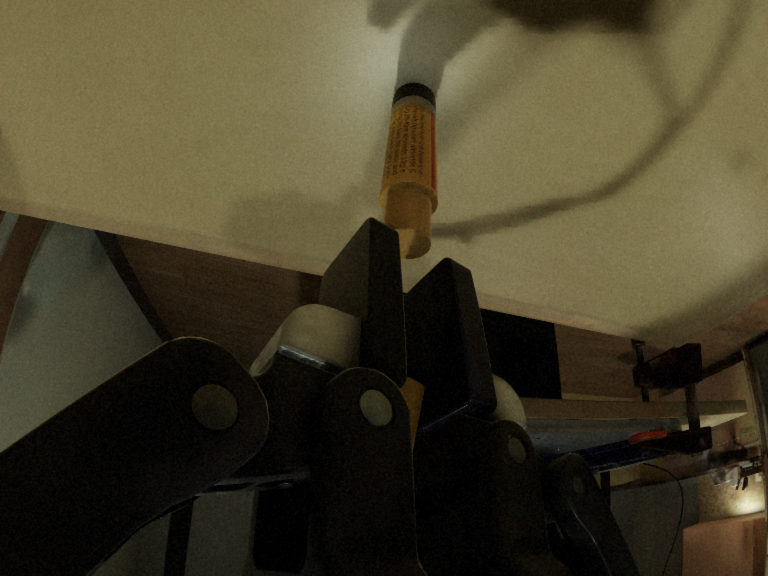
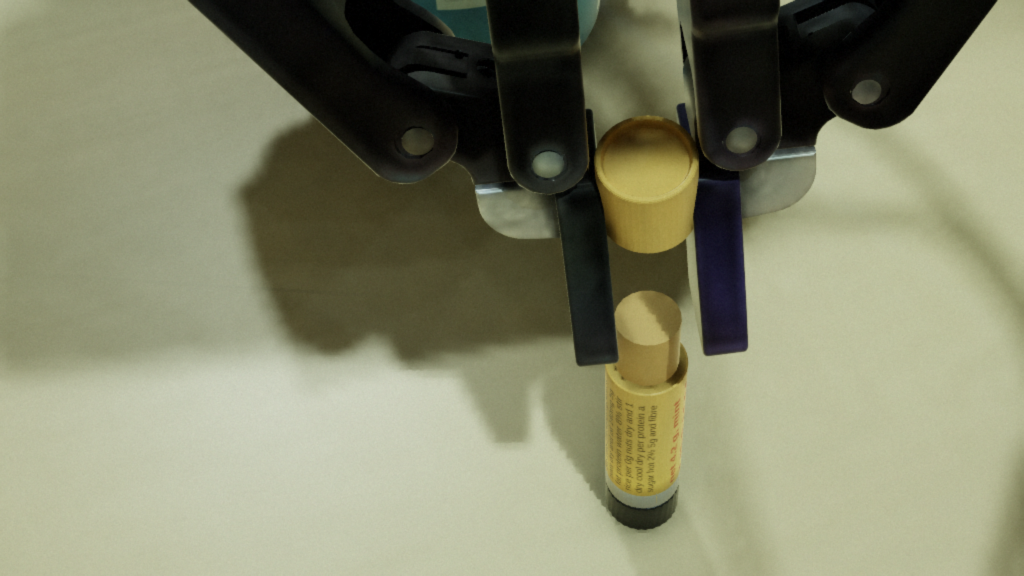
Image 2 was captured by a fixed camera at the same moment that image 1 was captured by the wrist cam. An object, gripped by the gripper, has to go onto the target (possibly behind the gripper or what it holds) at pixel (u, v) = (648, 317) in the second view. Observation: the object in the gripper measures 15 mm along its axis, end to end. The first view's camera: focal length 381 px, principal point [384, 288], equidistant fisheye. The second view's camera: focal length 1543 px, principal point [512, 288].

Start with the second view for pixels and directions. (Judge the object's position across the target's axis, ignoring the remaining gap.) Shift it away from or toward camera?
Away
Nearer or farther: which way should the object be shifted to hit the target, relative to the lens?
Farther
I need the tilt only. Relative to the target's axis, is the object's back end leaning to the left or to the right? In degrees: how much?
2 deg left
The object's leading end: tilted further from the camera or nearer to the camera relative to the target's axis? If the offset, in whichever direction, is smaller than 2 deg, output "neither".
Further
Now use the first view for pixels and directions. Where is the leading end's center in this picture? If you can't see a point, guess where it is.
[386, 379]
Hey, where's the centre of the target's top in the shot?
[405, 244]
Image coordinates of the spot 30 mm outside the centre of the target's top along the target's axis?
[397, 368]
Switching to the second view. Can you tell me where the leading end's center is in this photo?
[648, 211]
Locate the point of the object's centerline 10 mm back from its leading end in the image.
[647, 176]
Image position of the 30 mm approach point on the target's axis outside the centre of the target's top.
[652, 207]
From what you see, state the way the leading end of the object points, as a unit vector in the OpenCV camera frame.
[0.10, 0.47, 0.87]
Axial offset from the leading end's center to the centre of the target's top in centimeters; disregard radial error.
3.20 cm
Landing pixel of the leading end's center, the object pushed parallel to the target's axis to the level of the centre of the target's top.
[644, 328]
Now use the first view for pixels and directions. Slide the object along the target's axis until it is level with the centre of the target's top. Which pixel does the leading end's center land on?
[397, 247]
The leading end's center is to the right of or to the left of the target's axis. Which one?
Left
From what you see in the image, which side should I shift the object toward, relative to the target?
The right
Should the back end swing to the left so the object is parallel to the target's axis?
No
